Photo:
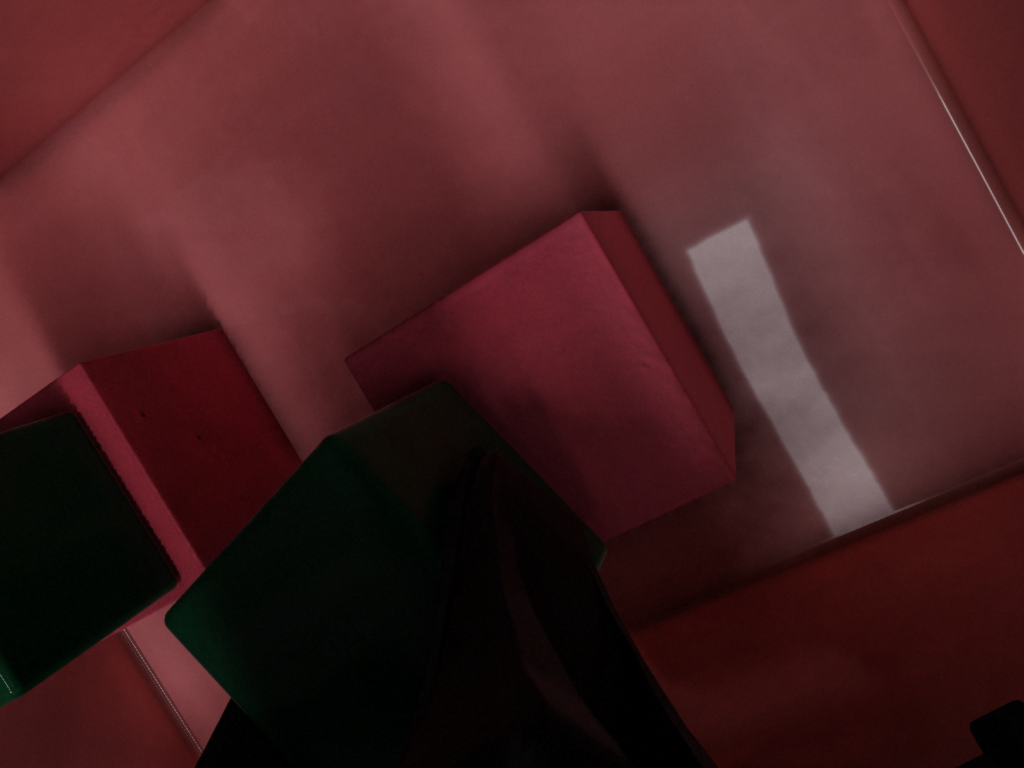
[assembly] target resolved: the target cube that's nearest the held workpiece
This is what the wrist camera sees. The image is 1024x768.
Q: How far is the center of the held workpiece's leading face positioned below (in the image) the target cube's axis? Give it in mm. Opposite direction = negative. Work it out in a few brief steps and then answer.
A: Leading end at (451, 533), target cube at (529, 417)
Gap along the axis ≈ 3.0 mm
Pushed straight on, it lands at (455, 528)
Its miss has a component of 116.9 px down in the image
Scale that way ≈ 4.6 px/mm
Offset = 116.9 / 4.6 = 25.4 mm
So: 25.4
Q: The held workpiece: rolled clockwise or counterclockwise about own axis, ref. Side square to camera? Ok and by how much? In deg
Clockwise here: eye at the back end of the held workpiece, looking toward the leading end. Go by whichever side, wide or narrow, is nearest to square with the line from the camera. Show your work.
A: Across its leading end, its midline runs from (372, 451) to (530, 617)
Square to the camera, that would run from (371, 453) to (532, 615)
So it's rolled about 1° clockwise
So: Clockwise, 1 deg
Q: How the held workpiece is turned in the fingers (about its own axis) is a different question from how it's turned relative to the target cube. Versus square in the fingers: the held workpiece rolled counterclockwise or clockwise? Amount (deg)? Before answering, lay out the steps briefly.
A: Across its leading end, its midline runs from (372, 451) to (530, 617)
Square in the fingers, that would run from (380, 443) to (521, 624)
So it's rolled about 6° counterclockwise
So: Counterclockwise, 6 deg
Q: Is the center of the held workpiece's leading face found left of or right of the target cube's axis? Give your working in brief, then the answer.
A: Leading end at (451, 533), target cube at (529, 417)
Gap along the axis ≈ 3.0 mm
Pushed straight on, it lands at (455, 528)
Its miss has a component of 74.3 px left
Scale that way ≈ 4.64 px/mm
Offset = 74.3 / 4.64 = 16.0 mm
So: Left
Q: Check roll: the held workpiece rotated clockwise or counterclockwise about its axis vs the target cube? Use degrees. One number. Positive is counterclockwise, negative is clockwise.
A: 15
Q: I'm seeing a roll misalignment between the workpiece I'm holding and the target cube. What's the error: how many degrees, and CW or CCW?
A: 15° CCW
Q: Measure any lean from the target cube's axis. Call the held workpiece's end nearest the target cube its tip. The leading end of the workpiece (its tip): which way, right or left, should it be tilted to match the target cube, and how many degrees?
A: Left, 2°
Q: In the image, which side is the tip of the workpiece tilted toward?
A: Right
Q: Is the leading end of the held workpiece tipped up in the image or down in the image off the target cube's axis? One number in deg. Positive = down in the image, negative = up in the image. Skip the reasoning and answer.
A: 1
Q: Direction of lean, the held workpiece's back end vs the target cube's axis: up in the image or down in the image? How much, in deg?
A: Up, 1 deg
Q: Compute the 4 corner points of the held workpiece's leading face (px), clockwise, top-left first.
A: (445, 373), (612, 546), (456, 681), (306, 521)
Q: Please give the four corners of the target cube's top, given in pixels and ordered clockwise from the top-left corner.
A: (339, 358), (581, 207), (738, 481), (483, 601)
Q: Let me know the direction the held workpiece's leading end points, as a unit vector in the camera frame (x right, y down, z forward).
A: [0.28, -0.19, 0.94]
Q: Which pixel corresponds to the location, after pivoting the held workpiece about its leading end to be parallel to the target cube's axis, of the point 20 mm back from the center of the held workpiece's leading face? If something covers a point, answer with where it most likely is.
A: (416, 573)
